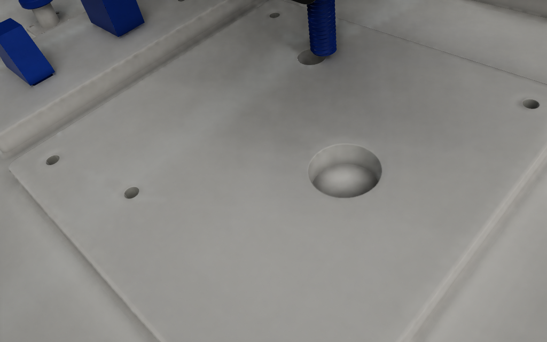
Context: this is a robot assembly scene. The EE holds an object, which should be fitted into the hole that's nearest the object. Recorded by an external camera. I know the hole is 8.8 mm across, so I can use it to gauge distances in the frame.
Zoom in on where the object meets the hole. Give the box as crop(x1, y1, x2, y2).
crop(280, 0, 380, 100)
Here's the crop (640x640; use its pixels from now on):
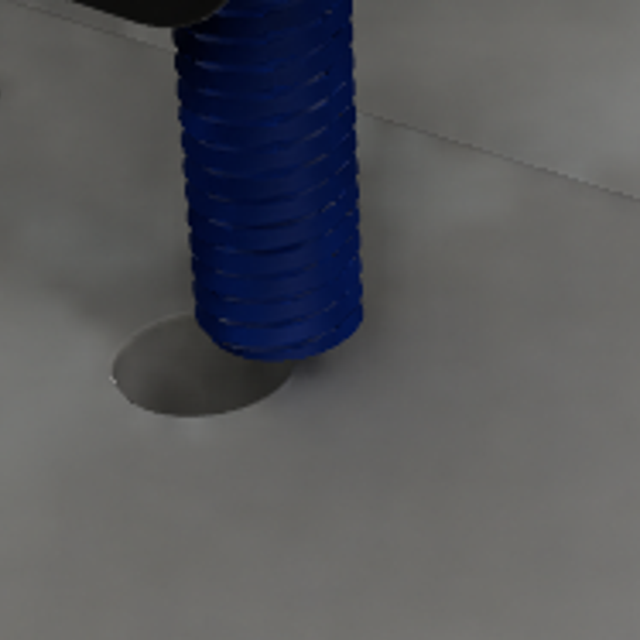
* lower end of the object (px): (279, 317)
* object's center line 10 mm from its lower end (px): (267, 126)
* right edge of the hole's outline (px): (294, 351)
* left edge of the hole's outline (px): (112, 370)
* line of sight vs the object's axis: 58 degrees
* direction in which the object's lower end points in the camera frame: [0.13, 0.68, 0.72]
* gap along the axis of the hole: 2.3 mm
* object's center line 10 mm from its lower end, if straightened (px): (266, 127)
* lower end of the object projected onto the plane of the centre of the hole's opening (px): (281, 357)
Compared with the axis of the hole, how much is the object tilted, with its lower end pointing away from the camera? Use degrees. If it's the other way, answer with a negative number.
0
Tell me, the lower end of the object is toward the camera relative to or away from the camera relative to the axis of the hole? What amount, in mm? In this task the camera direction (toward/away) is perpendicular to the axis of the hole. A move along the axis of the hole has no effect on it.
0.5 mm toward
